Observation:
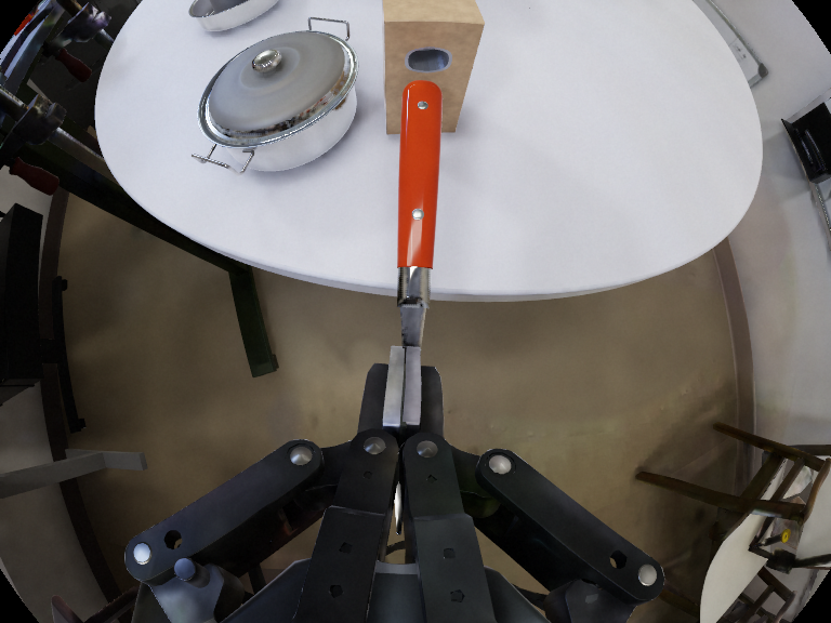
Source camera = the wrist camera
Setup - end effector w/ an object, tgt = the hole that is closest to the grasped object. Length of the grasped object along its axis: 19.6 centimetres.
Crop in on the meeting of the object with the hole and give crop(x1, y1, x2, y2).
crop(330, 20, 520, 210)
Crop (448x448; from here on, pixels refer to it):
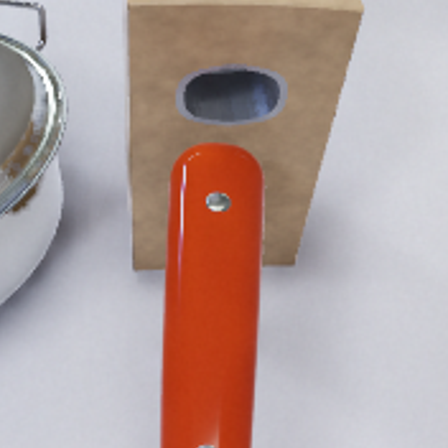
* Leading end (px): (218, 149)
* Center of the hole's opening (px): (231, 95)
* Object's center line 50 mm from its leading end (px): (209, 371)
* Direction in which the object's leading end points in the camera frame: [0.04, -1.00, 0.01]
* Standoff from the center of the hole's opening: 12 mm
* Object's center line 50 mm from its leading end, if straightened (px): (250, 355)
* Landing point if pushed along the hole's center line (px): (212, 112)

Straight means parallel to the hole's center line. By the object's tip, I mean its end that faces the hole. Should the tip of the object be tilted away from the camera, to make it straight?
Yes

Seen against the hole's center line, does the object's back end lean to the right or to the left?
Left

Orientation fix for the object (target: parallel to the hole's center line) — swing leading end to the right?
No

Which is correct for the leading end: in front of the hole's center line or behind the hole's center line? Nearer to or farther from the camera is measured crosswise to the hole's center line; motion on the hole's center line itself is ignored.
Behind

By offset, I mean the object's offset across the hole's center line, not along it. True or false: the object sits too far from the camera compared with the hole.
True
